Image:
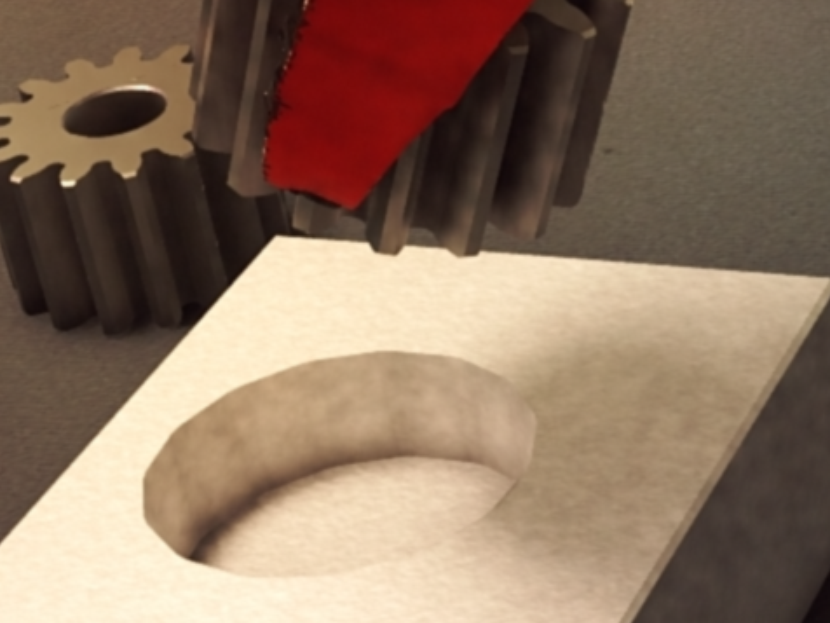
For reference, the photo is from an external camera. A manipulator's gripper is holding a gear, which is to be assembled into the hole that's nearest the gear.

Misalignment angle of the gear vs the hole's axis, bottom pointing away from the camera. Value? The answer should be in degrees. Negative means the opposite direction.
10
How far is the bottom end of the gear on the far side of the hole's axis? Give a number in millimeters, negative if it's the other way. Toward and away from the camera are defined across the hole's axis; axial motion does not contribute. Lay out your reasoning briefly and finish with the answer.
Bottom at (388, 137), hole at (338, 458)
Gap along the axis ≈ 39.1 mm
Pushed straight in, it lands at (453, 445)
Its miss has a component of 12.1 px toward the camera
Scale that way ≈ 4.76 px/mm
Offset = 12.1 / 4.76 = 2.5 mm
=> -2.5
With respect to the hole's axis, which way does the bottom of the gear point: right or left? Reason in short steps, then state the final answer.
Bottom at (388, 137)
10 mm back along its center line: (405, 57)
If it were straight, that would be at (370, 51)
The difference has a component of 32.4 px right
At about 9.73 px/mm, that's 32.4 / 9.73 = 3.3 mm
Its tail end leans asin(3.3 / 10) = 19° that way, so its bottom points left
=> left
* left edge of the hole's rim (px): (140, 502)
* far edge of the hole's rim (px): (319, 358)
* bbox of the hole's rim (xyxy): [142, 350, 536, 577]
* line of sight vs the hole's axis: 58°
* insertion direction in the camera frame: [0.14, 0.82, 0.56]
